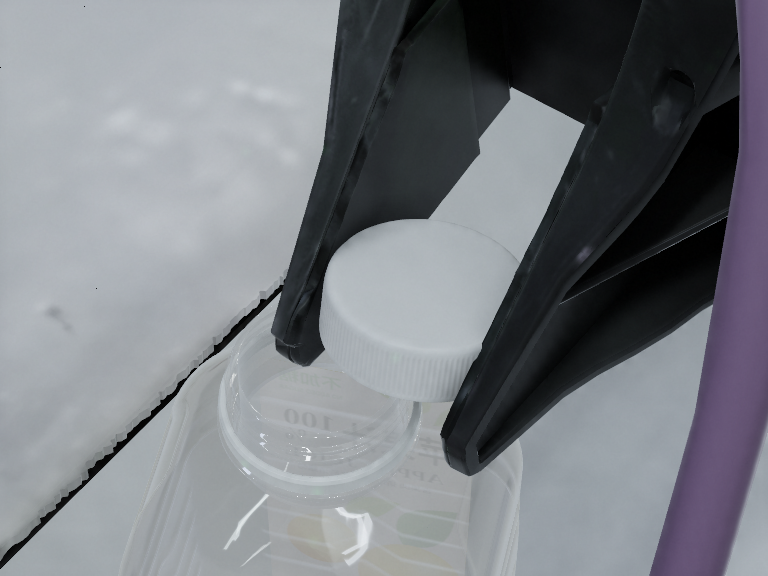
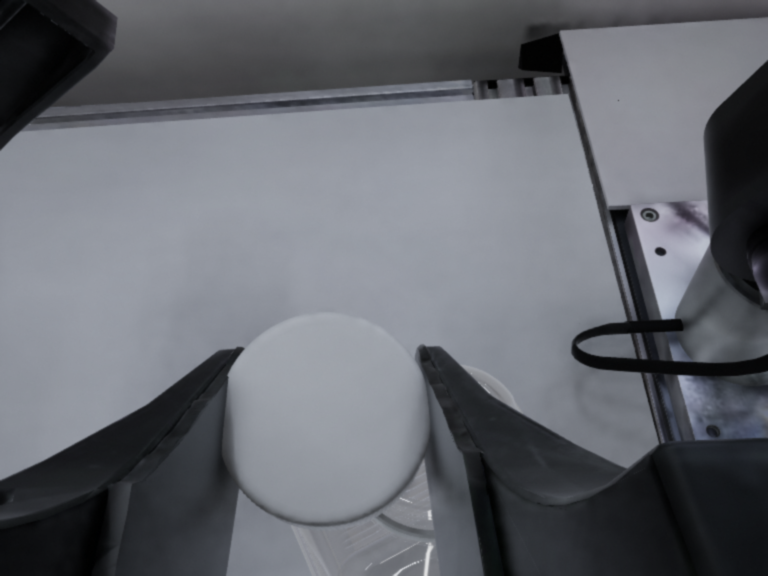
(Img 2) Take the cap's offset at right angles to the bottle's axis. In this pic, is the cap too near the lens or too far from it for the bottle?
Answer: Too near

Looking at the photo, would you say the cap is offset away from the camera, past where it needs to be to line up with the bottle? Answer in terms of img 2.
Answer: No

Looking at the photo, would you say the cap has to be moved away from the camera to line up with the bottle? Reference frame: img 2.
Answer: Yes

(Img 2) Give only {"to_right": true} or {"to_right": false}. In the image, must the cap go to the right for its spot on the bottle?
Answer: {"to_right": true}

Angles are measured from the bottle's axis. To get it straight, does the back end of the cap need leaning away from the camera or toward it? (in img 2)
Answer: Away from the camera

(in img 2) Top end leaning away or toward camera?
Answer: toward

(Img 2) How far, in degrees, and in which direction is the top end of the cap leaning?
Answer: 2.4° to the right

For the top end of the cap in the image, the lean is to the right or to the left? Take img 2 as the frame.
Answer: right
